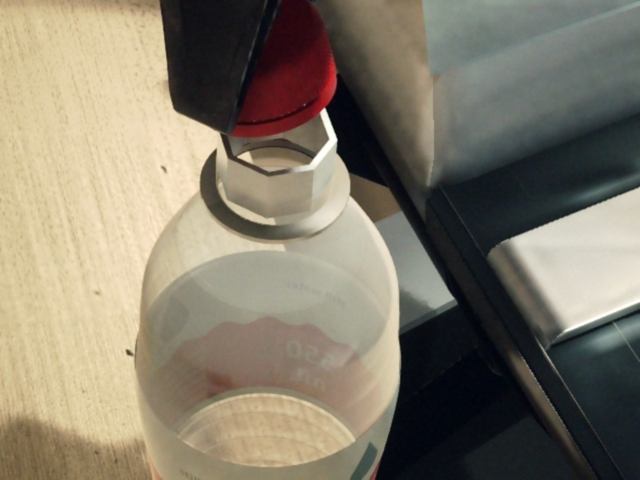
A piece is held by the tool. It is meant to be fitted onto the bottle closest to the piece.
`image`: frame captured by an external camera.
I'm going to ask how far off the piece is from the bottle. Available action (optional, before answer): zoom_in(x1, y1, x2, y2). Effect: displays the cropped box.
zoom_in(150, 10, 400, 260)
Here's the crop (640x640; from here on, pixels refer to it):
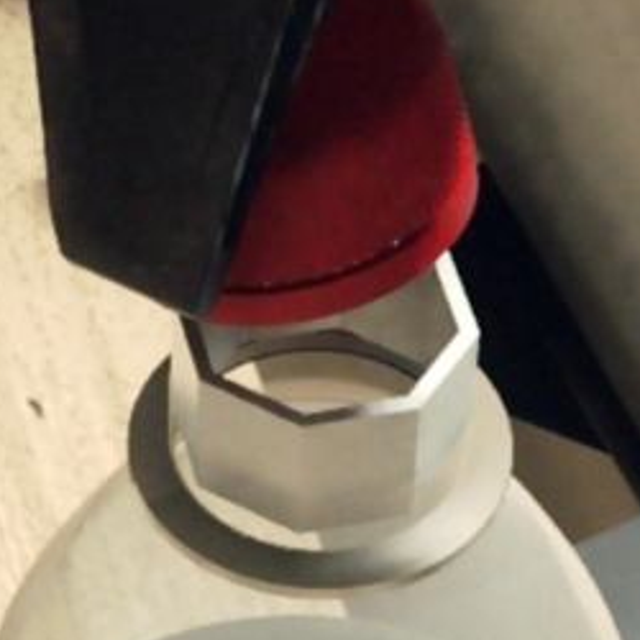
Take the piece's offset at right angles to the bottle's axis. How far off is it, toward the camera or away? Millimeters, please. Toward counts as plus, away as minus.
-5 mm
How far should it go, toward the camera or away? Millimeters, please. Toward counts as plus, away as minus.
+5 mm
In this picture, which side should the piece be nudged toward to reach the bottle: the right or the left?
It should be nudged toward the right.
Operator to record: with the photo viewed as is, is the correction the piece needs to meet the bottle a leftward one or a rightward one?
Rightward
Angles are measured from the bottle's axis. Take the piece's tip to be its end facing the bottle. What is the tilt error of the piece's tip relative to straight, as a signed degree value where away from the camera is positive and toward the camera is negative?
-7°
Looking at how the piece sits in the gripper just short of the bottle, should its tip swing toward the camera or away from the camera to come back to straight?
Its tip should swing 7° away from the camera.
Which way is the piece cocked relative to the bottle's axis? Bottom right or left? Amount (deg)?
12° right
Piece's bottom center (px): (294, 205)
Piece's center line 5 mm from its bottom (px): (283, 157)
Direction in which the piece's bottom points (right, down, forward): [0.16, 0.72, 0.68]
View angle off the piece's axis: 53°
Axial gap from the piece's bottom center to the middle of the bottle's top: 7 mm
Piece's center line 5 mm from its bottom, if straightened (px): (295, 161)
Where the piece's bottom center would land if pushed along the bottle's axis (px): (292, 267)
